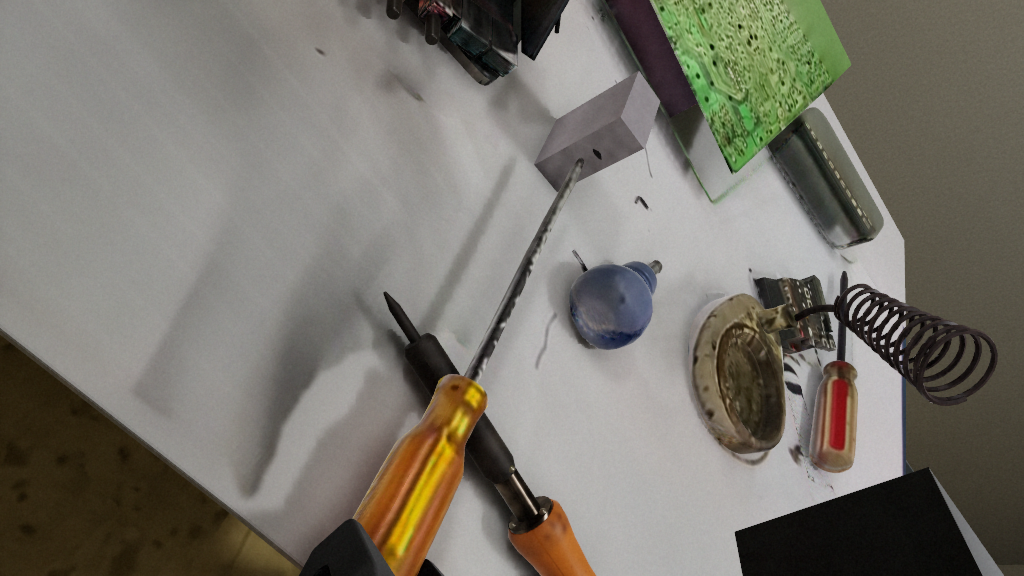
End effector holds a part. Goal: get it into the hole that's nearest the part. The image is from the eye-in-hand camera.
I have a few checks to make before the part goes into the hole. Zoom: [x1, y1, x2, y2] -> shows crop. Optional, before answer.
[530, 110, 630, 210]
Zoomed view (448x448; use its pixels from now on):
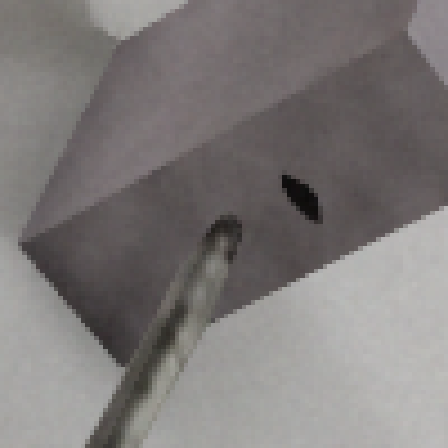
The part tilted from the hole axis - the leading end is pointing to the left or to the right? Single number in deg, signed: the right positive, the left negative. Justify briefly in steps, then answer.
Leading end at [233, 219]
30 mm back along its center line: [134, 410]
If it were straight, that would be at [153, 407]
The difference has a component of 16.0 px to the left
At about 10.96 px/mm, that's 16.0 / 10.96 = 1.5 mm
Its back end leans asin(1.5 / 30) = 3° that way, so its leading end points to the right
So: 3
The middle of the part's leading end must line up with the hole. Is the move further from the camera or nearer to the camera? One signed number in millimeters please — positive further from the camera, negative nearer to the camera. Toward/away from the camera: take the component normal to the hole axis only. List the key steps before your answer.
Leading end at [233, 219], hole at [303, 197]
Gap along the axis ≈ 4.9 mm
Pushed straight in, it lands at [245, 191]
Its miss has a component of 16.2 px further from the camera
Scale that way ≈ 8.39 px/mm
Offset = 16.2 / 8.39 = 1.9 mm
So: -1.9
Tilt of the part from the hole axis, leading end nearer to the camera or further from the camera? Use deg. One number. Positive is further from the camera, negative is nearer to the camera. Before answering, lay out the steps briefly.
Leading end at [233, 219]
30 mm back along its center line: [134, 410]
If it were straight, that would be at [153, 407]
The difference has a component of 10.9 px further from the camera
At about 8.36 px/mm, that's 10.9 / 8.36 = 1.3 mm
Its back end leans asin(1.3 / 30) = 2° that way, so its leading end points nearer to the camera
So: -2
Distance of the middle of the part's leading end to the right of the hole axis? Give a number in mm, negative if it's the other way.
-5.5
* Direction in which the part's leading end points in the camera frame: [0.37, -0.70, 0.61]
